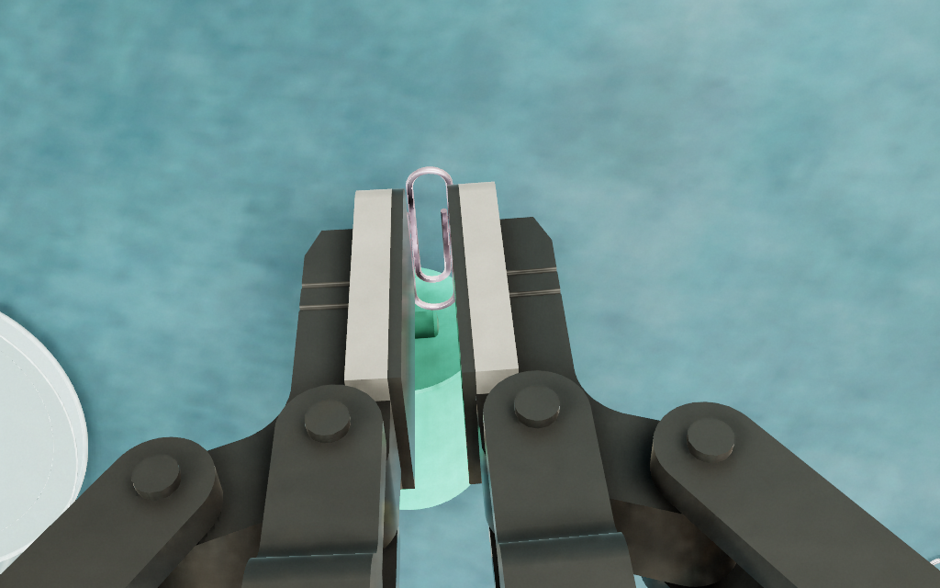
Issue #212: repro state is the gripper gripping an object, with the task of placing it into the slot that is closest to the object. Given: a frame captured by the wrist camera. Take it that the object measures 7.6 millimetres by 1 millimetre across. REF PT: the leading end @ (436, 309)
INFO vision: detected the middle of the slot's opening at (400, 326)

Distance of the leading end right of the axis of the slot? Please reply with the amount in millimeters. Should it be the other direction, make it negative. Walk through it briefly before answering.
Leading end at (436, 309), slot at (400, 326)
Gap along the axis ≈ 5.4 mm
Pushed straight in, it lands at (437, 331)
Its miss has a component of 36.7 px right
Scale that way ≈ 6.25 px/mm
Offset = 36.7 / 6.25 = 5.9 mm
Answer: 5.9

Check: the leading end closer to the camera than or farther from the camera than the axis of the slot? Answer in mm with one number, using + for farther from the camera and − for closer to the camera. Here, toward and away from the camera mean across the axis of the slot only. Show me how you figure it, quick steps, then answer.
Leading end at (436, 309), slot at (400, 326)
Gap along the axis ≈ 5.4 mm
Pushed straight in, it lands at (437, 331)
Its miss has a component of 8.5 px closer to the camera
Scale that way ≈ 4.68 px/mm
Offset = 8.5 / 4.68 = 1.8 mm
Answer: -1.8

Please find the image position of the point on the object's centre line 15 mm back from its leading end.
(430, 240)

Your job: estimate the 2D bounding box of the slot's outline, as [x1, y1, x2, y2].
[361, 310, 440, 342]

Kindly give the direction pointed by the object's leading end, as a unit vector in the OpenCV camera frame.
[0.04, 0.68, 0.73]

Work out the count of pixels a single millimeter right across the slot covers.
6.2

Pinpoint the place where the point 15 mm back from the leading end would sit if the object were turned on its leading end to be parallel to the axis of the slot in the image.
(432, 240)
